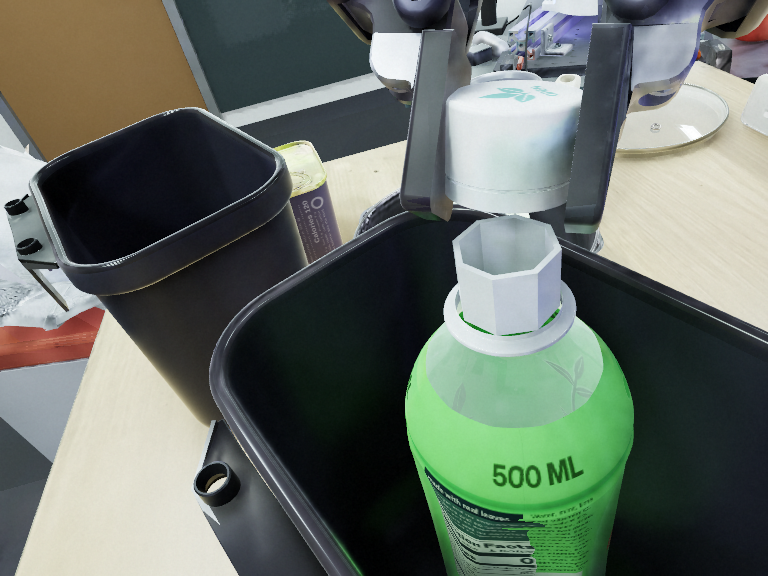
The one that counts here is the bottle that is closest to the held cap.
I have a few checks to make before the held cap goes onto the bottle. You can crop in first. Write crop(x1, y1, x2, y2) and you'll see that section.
crop(330, 60, 630, 360)
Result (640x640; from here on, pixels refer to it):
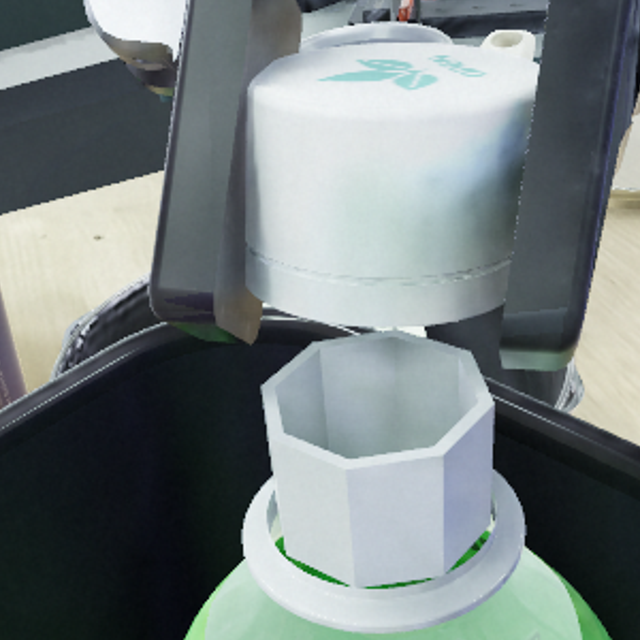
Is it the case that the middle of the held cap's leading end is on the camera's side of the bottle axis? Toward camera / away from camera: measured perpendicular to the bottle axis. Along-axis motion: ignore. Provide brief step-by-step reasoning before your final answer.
Leading end at (380, 272), bottle at (372, 394)
Gap along the axis ≈ 8.4 mm
Pushed straight on, it lands at (383, 337)
Its miss has a component of 56.4 px away from the camera
Scale that way ≈ 5.36 px/mm
Offset = 56.4 / 5.36 = 10.5 mm
=> No
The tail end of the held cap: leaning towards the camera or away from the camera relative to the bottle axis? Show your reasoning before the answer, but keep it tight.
If it were straight, the held cap would be seen about 59° from end-on
It's seen about 69° from end-on
Its tail end leans 69 - 59 = 10° away from the camera, so its leading end points towards the camera
=> Away
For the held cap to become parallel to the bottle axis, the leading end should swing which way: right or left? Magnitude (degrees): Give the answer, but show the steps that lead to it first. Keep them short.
Leading end at (380, 272)
20 mm back along its center line: (392, 80)
If it were straight, that would be at (371, 92)
The difference has a component of 22.3 px right
At about 10.63 px/mm, that's 22.3 / 10.63 = 2.1 mm
Its tail end leans asin(2.1 / 20) = 6° that way, so its leading end points left
=> Right, 6°
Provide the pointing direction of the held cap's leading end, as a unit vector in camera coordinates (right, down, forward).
[0.06, 0.85, 0.53]
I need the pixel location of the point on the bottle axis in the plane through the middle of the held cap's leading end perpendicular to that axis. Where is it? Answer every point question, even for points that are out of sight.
(368, 328)
